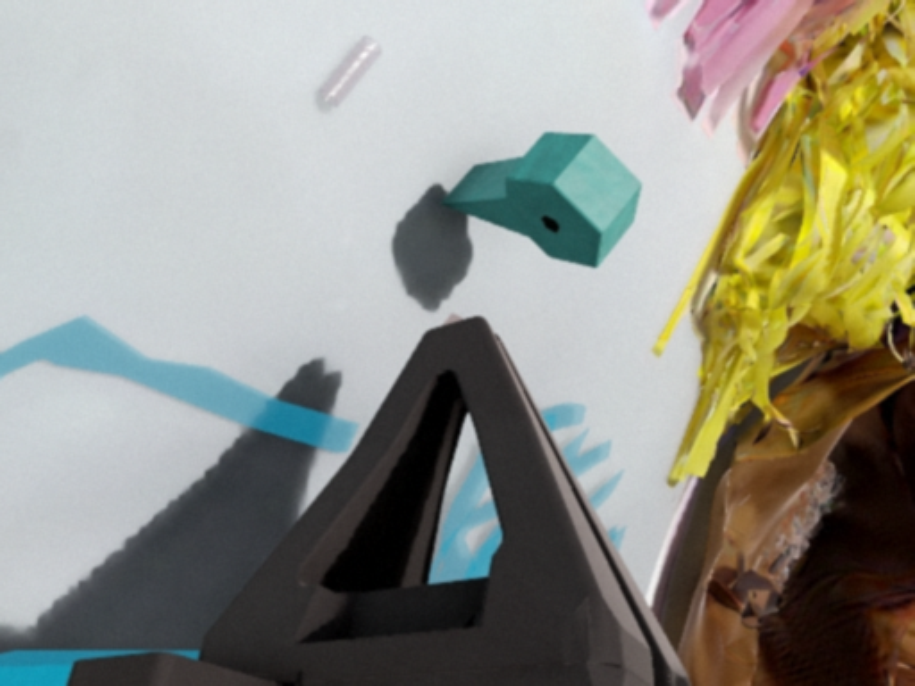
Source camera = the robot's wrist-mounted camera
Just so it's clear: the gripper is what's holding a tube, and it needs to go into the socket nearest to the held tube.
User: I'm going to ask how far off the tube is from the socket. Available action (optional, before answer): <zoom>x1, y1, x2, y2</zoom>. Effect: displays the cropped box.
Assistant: <zoom>400, 170, 580, 350</zoom>
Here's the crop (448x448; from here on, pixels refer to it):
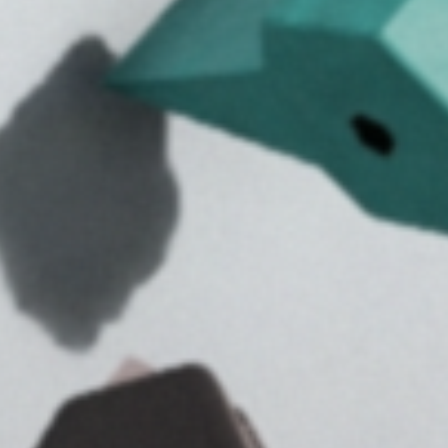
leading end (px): [143, 371]
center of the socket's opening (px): [374, 135]
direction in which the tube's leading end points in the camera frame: [0.48, -0.82, 0.32]
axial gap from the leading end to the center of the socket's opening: 33 mm
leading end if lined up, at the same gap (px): [163, 389]
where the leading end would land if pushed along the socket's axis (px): [355, 118]
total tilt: 9 deg
